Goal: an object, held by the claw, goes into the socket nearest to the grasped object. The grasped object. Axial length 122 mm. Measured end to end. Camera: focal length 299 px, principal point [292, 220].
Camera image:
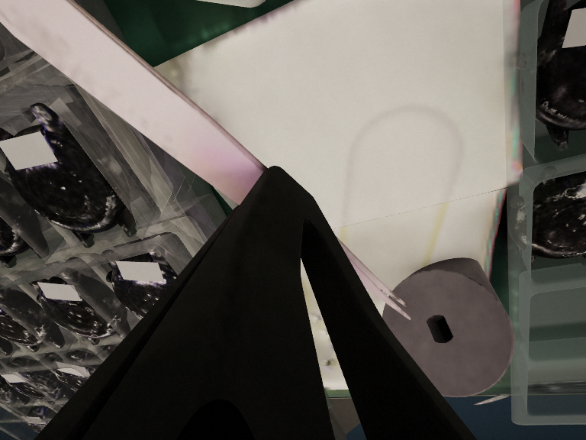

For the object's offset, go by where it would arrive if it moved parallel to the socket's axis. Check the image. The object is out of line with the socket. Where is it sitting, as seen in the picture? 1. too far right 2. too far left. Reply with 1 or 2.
2
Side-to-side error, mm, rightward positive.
-6.1 mm
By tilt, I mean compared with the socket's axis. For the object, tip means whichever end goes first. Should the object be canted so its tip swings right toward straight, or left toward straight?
Left
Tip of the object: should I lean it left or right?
Left.
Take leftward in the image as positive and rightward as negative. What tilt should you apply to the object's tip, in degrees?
9°
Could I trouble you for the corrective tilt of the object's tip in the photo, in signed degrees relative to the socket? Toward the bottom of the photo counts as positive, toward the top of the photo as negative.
-19°
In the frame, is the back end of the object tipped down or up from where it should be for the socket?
up
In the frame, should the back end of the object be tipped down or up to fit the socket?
down
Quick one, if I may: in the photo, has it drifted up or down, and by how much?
Up, 5.4 mm
